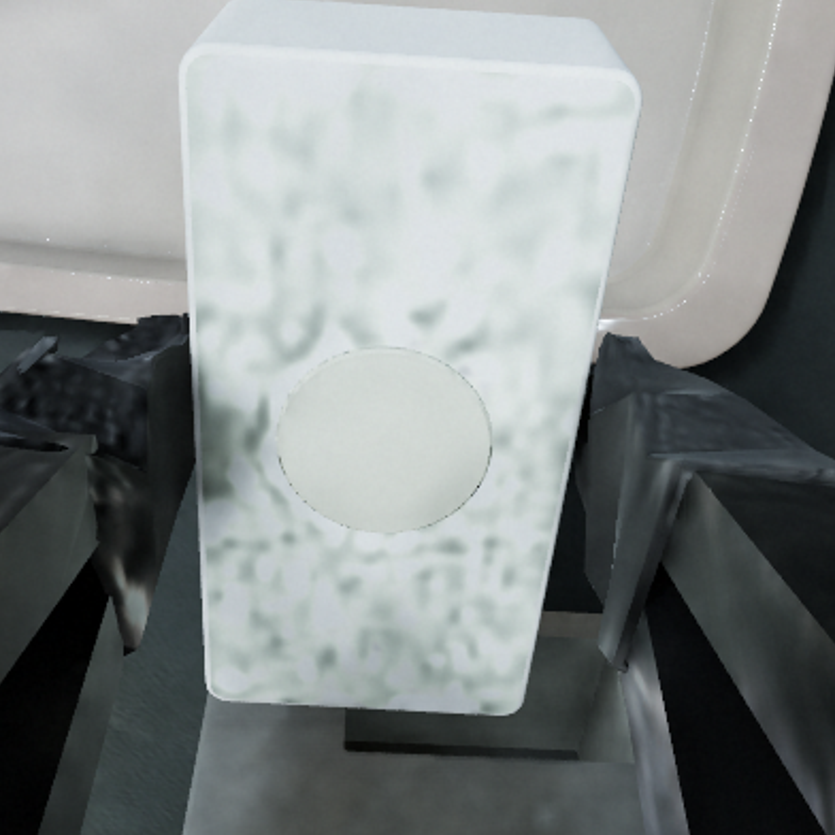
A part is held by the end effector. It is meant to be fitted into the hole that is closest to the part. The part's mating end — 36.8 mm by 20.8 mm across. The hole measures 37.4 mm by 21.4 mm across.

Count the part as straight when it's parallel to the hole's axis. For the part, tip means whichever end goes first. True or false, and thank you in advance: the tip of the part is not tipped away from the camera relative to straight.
True
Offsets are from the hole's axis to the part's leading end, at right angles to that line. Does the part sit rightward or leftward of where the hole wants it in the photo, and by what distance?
Leftward, 16 mm
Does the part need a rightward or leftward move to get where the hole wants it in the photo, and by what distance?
Rightward, 16 mm
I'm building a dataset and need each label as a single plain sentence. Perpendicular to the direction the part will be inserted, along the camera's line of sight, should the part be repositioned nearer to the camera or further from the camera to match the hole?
It should be repositioned further from the camera.
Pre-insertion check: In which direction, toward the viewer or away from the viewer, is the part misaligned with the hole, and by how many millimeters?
Toward the viewer, 5 mm
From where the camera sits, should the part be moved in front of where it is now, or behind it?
behind
